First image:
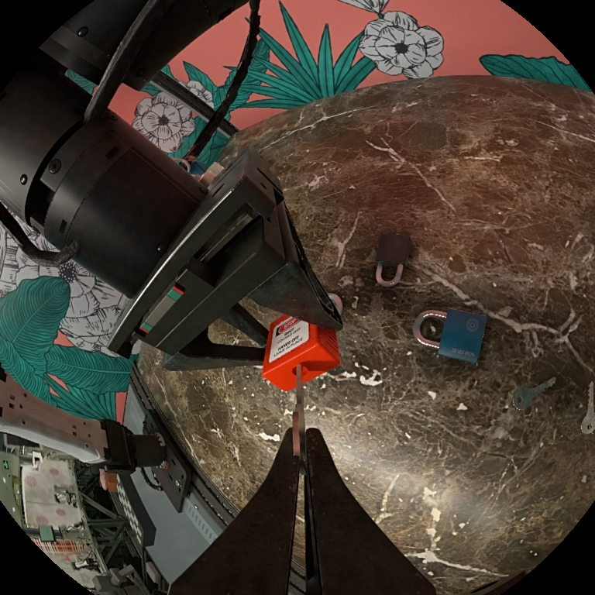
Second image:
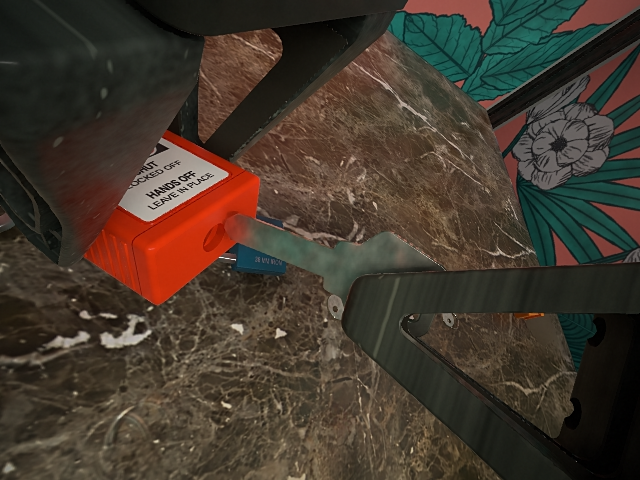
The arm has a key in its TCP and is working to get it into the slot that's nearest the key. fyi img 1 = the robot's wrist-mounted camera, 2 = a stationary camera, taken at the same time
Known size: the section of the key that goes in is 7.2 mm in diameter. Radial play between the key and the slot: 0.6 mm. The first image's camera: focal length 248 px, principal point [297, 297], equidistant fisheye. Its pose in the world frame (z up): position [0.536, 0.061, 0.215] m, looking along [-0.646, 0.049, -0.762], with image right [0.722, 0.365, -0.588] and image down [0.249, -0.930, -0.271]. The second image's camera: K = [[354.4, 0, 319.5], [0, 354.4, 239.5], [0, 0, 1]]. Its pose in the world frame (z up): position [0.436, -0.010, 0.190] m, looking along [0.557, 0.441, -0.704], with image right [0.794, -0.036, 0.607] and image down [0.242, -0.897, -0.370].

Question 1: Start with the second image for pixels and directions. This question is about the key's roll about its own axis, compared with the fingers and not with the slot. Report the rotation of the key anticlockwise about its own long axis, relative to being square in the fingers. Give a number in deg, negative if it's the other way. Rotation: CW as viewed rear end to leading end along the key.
+11
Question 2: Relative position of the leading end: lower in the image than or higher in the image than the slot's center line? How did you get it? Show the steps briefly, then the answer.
Leading end at [226, 222], slot at [214, 237]
Gap along the axis ≈ 1.3 mm
Pushed straight in, it lands at [222, 220]
Its miss has a component of 19.1 px toward the top of the picture
Scale that way ≈ 3.88 px/mm
Offset = 19.1 / 3.88 = 4.9 mm
Answer: higher
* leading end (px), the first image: [299, 366]
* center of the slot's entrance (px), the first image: [300, 371]
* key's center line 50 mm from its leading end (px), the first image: [300, 454]
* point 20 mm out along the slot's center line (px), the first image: [299, 403]
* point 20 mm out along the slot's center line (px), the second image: [278, 274]
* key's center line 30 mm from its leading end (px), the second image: [333, 264]
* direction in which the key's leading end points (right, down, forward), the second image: [-0.91, -0.34, 0.21]
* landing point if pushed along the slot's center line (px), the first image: [299, 364]
